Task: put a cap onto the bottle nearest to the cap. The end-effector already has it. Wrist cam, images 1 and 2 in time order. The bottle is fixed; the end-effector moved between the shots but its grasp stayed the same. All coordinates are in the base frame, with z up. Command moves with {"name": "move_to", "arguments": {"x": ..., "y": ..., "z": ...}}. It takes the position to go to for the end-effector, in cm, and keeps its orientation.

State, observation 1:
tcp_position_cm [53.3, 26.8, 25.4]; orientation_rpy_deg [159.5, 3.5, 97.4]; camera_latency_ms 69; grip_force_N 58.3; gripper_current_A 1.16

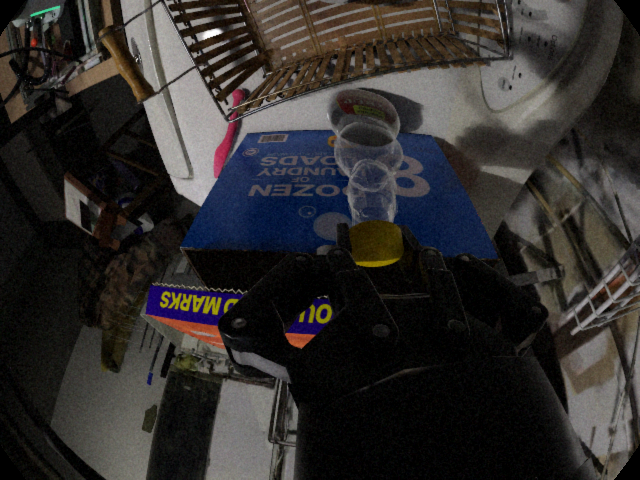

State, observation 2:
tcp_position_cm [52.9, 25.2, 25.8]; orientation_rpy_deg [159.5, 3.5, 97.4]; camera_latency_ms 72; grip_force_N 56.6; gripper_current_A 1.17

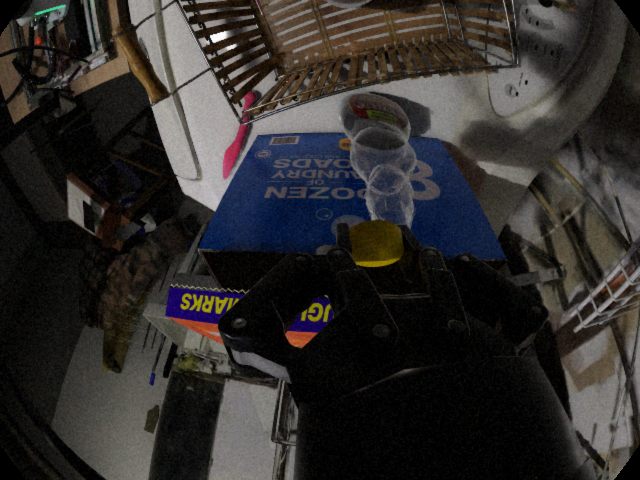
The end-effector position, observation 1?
[53.3, 26.8, 25.4]

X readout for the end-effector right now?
52.9
